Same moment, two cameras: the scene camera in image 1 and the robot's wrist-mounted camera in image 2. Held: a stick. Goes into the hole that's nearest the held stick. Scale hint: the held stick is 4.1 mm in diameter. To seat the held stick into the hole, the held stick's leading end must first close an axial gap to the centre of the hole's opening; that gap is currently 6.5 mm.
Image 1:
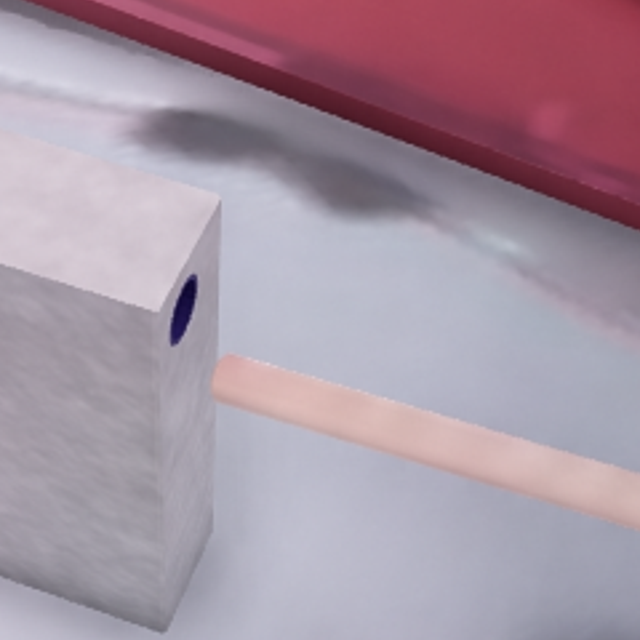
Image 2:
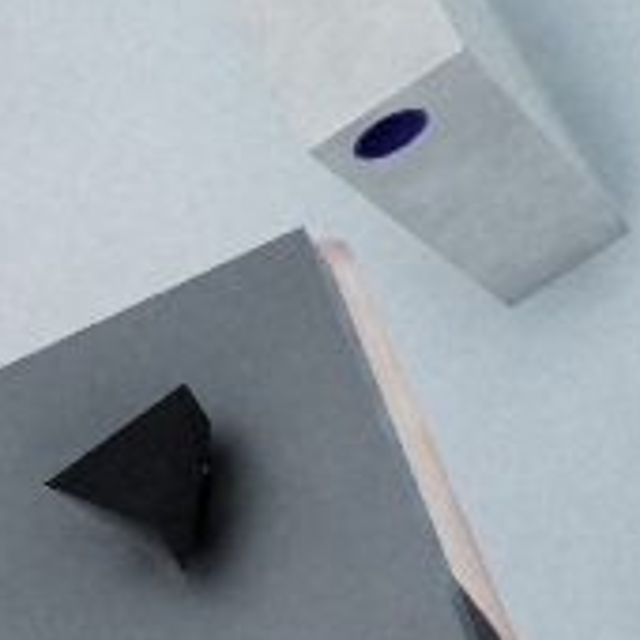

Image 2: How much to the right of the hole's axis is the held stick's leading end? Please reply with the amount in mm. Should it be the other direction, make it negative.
-9
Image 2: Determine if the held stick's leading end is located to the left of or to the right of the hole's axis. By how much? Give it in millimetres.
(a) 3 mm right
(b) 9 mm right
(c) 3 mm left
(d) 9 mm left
d
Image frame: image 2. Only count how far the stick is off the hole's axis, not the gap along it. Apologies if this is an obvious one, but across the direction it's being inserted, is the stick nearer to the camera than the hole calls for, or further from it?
nearer
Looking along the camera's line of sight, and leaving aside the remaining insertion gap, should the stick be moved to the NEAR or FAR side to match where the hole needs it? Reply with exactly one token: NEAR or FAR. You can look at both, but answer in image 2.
FAR
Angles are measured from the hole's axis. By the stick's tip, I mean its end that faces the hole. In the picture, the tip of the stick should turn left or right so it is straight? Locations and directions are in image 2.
left
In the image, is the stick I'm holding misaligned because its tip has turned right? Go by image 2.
Yes
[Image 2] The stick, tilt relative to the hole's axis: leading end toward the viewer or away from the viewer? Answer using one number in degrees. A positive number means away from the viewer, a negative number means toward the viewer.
6
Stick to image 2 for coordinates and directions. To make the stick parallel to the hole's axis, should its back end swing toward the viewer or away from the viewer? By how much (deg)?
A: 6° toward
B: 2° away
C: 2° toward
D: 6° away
D
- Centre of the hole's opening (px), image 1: (183, 310)
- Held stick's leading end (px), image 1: (219, 376)
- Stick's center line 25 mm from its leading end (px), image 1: (513, 464)
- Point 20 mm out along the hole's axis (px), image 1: (401, 377)
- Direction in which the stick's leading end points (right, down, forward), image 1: [-0.93, -0.28, 0.22]
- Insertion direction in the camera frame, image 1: [-0.95, -0.30, 0.08]
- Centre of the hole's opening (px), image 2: (390, 134)
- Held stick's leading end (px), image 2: (321, 250)
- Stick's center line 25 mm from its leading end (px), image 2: (441, 532)
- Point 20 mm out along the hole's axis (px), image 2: (512, 349)
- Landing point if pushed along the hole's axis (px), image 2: (281, 180)
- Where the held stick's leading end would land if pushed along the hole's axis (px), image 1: (144, 352)
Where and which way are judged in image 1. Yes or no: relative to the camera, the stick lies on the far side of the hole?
No
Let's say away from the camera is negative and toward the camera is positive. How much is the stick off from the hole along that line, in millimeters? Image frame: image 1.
+8 mm
